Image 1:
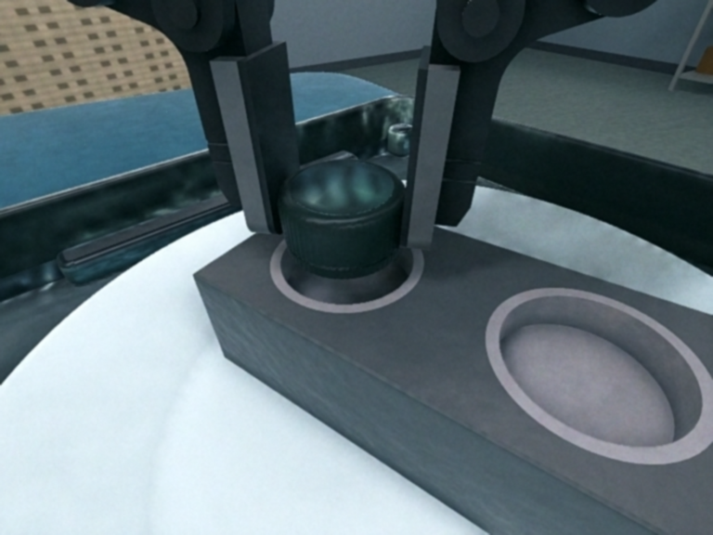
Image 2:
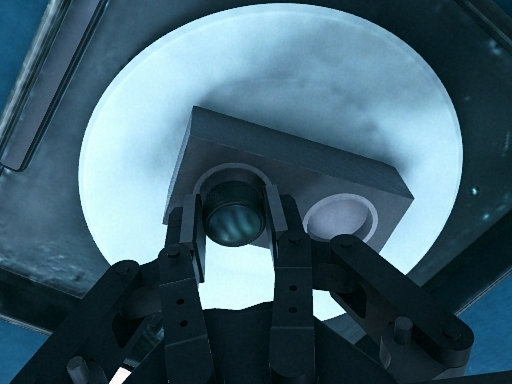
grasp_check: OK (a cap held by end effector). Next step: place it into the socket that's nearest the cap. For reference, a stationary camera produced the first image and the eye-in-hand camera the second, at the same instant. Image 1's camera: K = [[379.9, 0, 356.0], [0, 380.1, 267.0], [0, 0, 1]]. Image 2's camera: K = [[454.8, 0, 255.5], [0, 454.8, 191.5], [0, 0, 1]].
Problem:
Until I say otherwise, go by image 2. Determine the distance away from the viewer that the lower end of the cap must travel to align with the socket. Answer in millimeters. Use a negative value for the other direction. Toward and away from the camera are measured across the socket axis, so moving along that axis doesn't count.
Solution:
0
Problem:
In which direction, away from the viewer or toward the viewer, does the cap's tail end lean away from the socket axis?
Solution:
away
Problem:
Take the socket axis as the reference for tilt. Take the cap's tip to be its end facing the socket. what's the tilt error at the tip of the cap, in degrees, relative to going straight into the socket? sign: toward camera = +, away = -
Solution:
+3°
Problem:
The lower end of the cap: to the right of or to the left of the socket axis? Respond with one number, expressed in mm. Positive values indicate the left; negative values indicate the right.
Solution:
0
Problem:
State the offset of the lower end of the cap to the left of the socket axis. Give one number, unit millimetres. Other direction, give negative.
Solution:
0
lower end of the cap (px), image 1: [344, 240]
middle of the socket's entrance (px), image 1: [347, 257]
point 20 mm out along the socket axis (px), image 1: [343, 187]
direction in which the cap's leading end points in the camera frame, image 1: [0.01, 0.74, 0.68]
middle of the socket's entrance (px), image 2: [233, 197]
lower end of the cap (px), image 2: [233, 204]
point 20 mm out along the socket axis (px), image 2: [234, 222]
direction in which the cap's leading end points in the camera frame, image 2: [-0.09, -0.59, 0.80]
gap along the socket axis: 5 mm
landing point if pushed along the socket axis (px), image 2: [232, 198]
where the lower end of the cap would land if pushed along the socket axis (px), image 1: [345, 257]
